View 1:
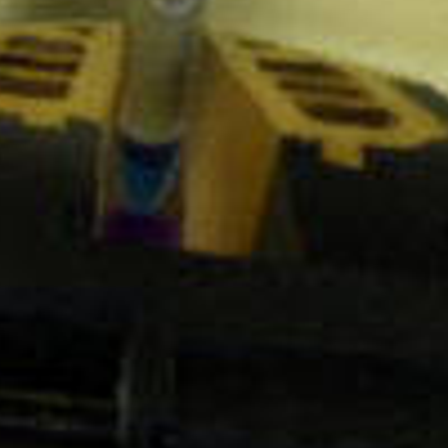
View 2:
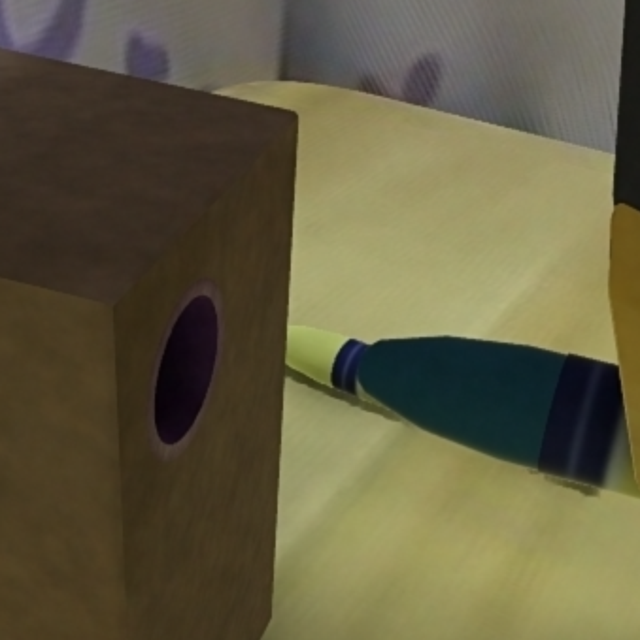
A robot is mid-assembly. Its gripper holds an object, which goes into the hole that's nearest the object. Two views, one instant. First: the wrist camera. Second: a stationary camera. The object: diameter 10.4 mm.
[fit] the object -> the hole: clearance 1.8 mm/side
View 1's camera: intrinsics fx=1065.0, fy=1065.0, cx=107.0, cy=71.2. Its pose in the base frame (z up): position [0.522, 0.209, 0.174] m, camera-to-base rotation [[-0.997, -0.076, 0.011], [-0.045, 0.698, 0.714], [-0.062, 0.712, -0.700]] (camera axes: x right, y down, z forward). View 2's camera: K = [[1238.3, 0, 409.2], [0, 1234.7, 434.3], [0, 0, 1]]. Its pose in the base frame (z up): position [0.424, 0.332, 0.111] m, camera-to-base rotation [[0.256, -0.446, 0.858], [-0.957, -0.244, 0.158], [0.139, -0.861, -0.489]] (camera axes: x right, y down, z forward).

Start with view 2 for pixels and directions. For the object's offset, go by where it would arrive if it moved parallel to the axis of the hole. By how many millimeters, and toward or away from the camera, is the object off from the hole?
2.2 mm toward the camera.
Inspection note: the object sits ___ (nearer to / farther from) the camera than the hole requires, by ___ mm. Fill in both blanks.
Nearer to, 2.2 mm
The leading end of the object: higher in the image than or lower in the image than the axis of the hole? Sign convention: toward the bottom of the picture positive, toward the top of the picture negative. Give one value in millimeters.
-4.3
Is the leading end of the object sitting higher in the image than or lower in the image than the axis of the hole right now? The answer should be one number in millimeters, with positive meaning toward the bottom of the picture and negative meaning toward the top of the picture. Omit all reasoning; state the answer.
-4.3
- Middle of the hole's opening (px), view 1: (135, 239)
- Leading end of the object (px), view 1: (139, 206)
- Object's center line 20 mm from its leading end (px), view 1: (150, 129)
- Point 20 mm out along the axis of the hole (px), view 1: (142, 170)
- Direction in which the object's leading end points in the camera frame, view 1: [-0.07, 0.69, 0.72]
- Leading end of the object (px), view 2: (363, 364)
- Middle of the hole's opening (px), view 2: (187, 370)
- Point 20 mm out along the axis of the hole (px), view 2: (399, 424)
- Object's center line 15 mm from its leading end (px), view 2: (532, 407)
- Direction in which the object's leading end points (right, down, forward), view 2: [-0.95, -0.25, 0.18]
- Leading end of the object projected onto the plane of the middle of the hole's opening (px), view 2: (190, 322)
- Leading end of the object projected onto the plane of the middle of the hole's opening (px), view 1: (133, 260)
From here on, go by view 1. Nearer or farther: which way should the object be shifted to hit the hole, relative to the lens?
Farther
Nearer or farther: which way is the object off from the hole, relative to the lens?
Nearer
